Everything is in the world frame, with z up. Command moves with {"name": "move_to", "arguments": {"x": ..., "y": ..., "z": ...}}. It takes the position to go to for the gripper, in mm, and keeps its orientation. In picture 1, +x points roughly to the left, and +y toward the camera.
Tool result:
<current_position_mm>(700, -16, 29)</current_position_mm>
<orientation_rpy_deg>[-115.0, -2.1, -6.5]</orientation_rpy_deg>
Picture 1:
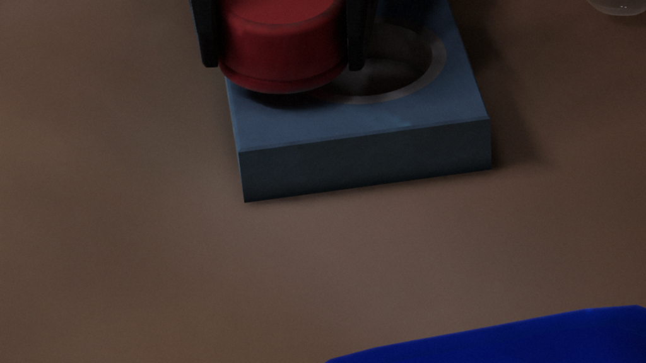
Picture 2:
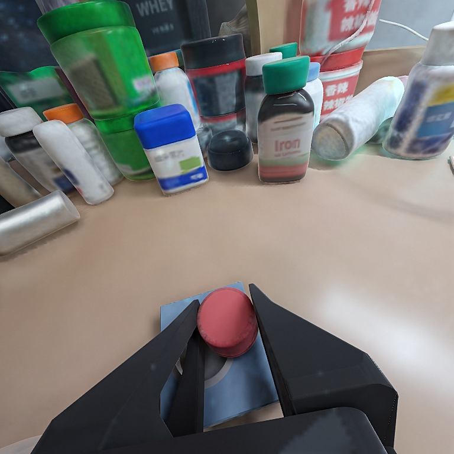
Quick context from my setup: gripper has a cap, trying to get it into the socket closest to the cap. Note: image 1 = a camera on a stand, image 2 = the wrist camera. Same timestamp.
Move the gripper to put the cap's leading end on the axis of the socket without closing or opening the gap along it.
{"name": "move_to", "arguments": {"x": 680, "y": -20, "z": 29}}

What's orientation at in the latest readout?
[-115.0, -2.1, -6.5]
